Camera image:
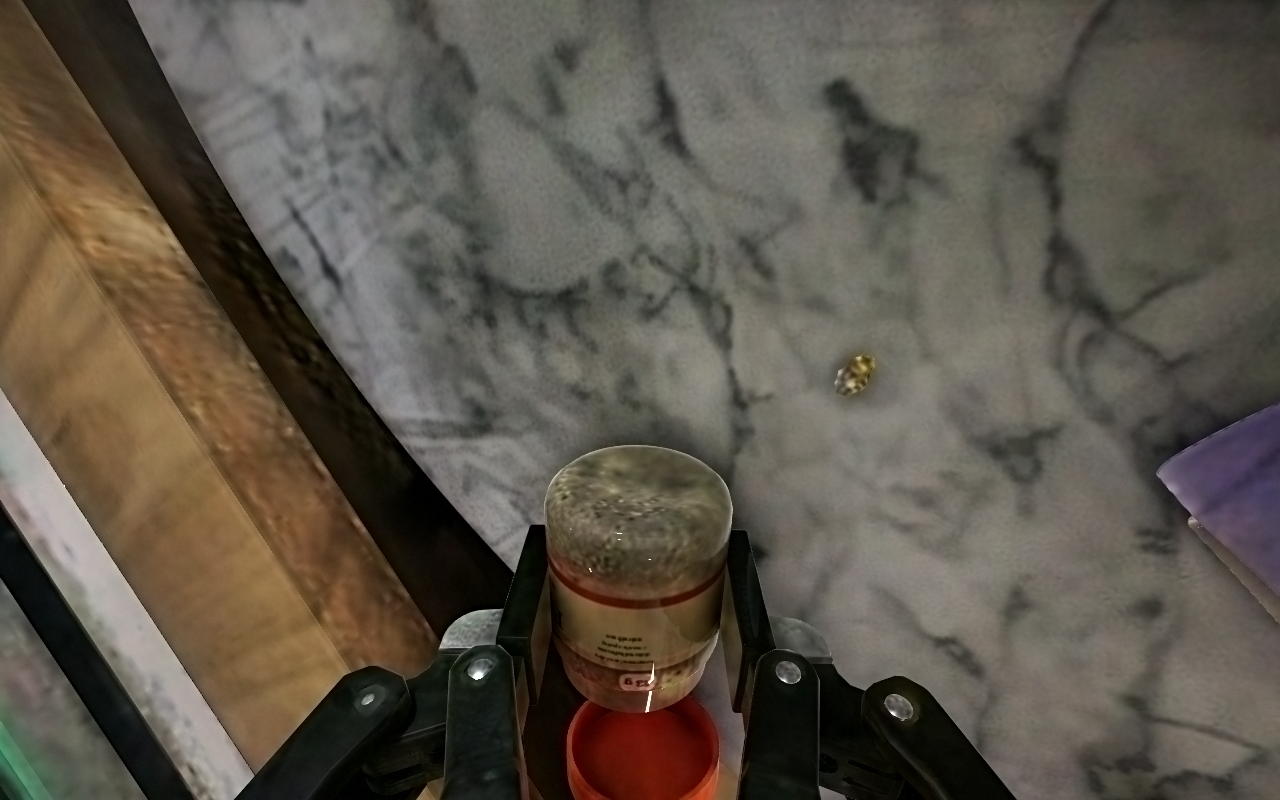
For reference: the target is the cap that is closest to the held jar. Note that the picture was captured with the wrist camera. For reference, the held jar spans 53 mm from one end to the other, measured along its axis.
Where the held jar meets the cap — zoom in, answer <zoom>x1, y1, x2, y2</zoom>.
<zoom>390, 230, 960, 800</zoom>
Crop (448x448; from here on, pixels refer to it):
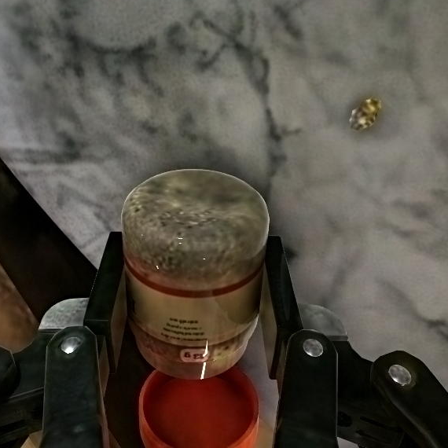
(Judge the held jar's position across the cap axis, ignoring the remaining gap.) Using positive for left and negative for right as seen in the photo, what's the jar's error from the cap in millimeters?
+2.7 mm
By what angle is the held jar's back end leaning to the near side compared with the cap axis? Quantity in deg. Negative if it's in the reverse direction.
+7
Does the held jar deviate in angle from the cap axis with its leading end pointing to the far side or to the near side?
Far side
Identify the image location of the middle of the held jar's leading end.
[191, 328]
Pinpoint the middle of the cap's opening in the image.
[198, 398]
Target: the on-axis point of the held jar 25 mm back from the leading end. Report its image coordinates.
[193, 271]
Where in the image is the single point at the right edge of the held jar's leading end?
[248, 329]
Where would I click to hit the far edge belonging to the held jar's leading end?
[192, 287]
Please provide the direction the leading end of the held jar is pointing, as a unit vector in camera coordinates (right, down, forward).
[-0.03, 0.92, 0.39]
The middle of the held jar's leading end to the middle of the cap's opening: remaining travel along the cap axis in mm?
27.5 mm
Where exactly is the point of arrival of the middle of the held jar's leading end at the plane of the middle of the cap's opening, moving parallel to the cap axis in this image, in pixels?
[191, 391]
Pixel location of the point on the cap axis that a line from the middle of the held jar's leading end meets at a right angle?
[199, 334]
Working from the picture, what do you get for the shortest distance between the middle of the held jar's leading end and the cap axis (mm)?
4.1
